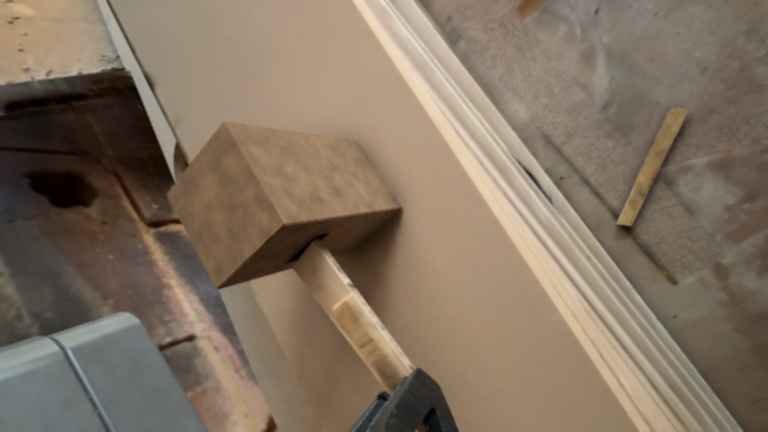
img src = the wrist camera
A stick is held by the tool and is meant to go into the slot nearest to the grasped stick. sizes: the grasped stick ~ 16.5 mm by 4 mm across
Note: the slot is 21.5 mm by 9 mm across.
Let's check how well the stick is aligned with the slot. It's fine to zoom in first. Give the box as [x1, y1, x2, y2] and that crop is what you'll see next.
[200, 160, 430, 390]
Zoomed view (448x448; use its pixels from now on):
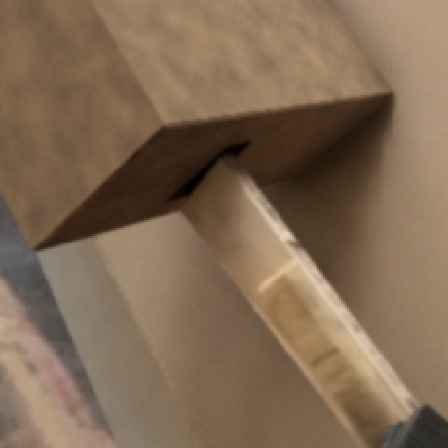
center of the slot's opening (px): (208, 171)
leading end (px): (203, 177)
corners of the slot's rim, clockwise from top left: (164, 202), (227, 146), (254, 140), (192, 195)
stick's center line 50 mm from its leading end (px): (359, 379)
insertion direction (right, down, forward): [-0.54, -0.81, 0.22]
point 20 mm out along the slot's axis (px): (257, 253)
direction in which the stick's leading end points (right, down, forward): [-0.63, -0.76, 0.15]
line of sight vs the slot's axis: 76 degrees
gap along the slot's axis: 2 mm
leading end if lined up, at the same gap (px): (213, 179)
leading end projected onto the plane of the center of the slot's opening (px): (198, 169)
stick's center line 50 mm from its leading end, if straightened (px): (334, 398)
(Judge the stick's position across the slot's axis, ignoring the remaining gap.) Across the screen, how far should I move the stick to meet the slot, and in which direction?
2 mm to the right
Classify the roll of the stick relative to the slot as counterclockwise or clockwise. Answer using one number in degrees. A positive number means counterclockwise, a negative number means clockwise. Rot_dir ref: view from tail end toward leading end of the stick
1
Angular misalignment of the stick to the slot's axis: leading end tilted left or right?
left
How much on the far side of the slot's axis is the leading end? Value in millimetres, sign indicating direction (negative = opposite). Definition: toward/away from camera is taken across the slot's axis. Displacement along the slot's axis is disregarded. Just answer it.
-6
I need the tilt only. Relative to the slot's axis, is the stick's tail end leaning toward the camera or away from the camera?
away
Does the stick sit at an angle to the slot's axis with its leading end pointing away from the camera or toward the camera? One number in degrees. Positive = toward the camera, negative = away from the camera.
2
